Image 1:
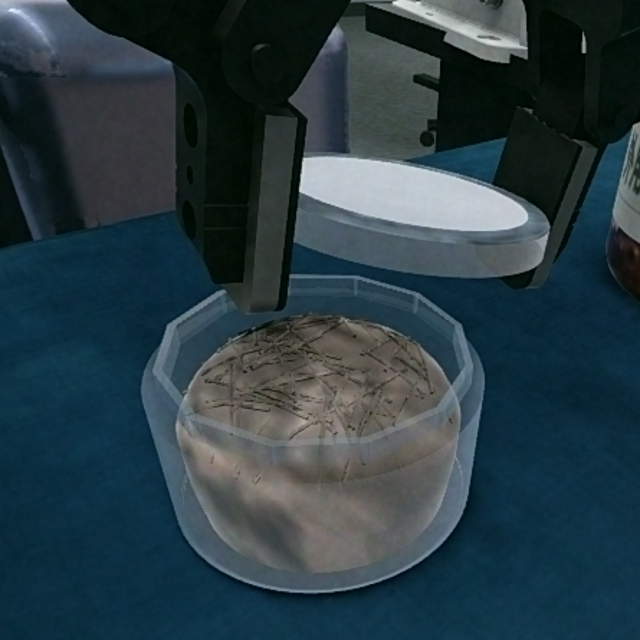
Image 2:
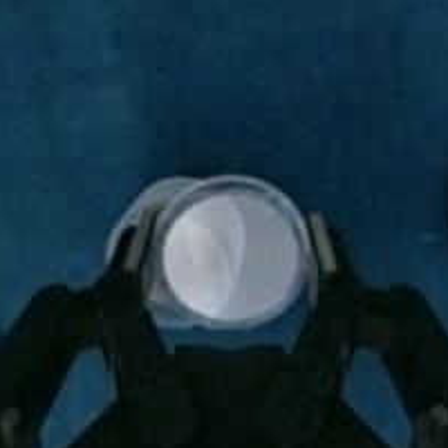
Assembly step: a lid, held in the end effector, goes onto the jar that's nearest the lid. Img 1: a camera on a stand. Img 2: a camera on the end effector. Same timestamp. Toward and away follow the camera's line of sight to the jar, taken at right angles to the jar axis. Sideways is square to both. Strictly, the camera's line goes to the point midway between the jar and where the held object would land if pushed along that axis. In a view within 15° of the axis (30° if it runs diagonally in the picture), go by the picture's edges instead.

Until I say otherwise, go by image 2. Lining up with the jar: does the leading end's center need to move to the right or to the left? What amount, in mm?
left, 21.0 mm
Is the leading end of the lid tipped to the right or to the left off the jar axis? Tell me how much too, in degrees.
left, 7°
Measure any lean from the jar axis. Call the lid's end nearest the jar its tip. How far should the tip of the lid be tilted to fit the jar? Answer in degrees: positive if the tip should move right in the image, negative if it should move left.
+7°
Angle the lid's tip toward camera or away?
toward
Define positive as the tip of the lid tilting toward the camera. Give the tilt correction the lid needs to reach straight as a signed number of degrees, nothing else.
7
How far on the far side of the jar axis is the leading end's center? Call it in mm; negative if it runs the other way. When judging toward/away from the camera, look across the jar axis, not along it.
-29.8
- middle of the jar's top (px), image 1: (321, 345)
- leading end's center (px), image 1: (403, 223)
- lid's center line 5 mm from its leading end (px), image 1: (406, 200)
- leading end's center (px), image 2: (230, 249)
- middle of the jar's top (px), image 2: (167, 273)
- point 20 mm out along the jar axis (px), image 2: (152, 305)
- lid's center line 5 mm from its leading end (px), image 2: (230, 255)
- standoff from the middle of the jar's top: 9.7 mm
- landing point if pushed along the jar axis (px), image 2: (234, 236)
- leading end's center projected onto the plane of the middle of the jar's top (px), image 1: (402, 264)
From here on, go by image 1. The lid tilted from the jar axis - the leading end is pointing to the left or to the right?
left
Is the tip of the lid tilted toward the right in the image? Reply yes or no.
no
